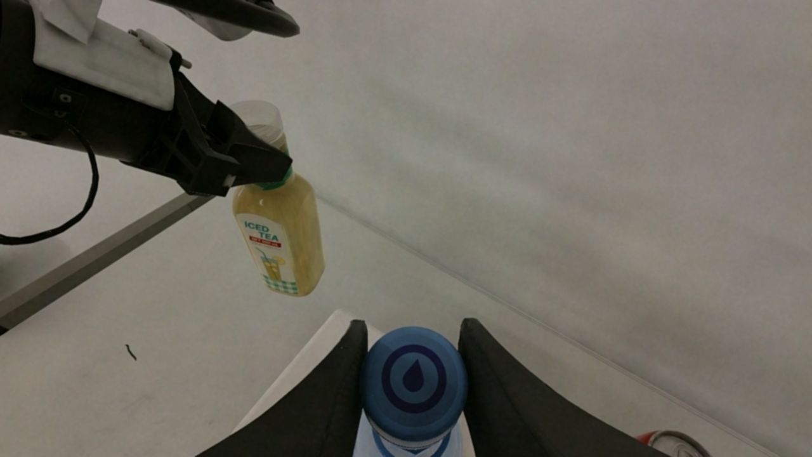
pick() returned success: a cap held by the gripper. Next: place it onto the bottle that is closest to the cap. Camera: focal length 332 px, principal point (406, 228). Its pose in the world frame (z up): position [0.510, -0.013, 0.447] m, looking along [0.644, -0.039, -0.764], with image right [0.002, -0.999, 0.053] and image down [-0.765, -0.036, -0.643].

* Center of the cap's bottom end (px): (412, 389)
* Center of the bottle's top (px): (413, 415)
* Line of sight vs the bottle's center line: 11°
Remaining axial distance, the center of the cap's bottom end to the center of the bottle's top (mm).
Can't tell exactly from nearly end-on: about 31 to 47 mm. A look from the side would help.
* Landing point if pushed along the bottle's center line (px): (406, 412)
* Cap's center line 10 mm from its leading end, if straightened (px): (414, 379)
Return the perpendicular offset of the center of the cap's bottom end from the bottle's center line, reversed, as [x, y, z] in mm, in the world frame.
[-0.8, -2.8, 0.0]
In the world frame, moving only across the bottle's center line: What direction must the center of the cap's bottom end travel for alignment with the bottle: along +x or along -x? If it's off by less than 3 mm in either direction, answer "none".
none
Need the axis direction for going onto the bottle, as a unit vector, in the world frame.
[0.00, 0.00, -1.00]
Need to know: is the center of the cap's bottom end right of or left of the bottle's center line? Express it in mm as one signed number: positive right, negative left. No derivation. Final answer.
-3
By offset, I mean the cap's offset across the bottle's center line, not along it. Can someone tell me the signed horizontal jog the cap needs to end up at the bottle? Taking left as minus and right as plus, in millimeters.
+3 mm
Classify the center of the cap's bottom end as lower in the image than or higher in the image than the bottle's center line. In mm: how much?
Higher, 1 mm
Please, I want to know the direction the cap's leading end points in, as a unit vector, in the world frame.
[0.01, -0.03, -1.00]
